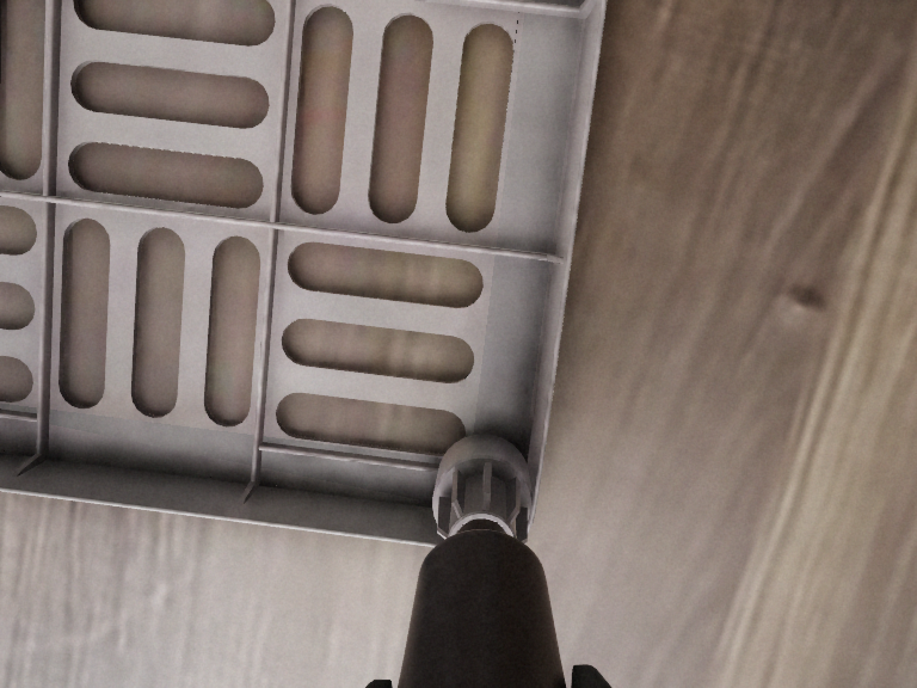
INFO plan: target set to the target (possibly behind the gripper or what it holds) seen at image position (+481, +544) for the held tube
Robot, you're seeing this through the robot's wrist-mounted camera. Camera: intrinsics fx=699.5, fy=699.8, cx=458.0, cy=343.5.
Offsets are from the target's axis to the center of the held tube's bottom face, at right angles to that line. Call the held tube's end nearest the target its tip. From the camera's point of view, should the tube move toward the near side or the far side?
Toward the far side.
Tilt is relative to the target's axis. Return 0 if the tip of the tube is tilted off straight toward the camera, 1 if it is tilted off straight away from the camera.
0
